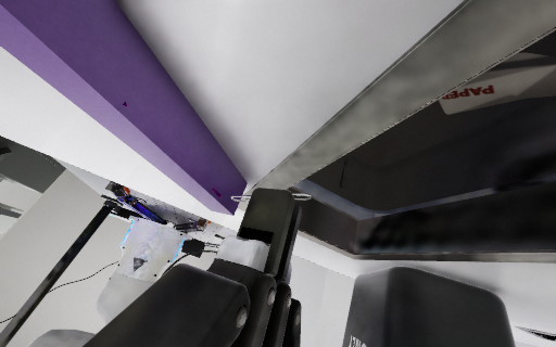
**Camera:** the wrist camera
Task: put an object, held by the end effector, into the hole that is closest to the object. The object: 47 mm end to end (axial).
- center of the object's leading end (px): (231, 198)
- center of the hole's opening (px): (216, 192)
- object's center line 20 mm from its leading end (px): (263, 198)
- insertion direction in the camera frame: [-0.92, -0.12, 0.36]
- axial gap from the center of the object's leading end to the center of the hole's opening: 11 mm
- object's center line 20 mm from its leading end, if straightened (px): (262, 204)
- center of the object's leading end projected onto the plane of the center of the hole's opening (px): (216, 195)
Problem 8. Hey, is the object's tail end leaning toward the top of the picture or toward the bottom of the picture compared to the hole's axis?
up
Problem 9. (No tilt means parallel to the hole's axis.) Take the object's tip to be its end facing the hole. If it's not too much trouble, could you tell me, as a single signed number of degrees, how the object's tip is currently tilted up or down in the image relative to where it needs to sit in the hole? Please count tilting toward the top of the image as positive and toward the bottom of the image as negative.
-10.1°
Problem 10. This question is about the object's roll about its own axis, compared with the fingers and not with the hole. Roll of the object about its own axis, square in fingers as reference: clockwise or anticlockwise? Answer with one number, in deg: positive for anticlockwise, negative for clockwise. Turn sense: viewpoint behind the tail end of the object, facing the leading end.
10.0
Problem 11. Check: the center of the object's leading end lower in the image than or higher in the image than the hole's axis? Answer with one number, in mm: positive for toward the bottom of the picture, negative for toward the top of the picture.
2
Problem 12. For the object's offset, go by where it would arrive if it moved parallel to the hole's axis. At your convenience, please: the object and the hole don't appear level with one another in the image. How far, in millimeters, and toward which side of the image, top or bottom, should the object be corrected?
Toward the top, 2 mm
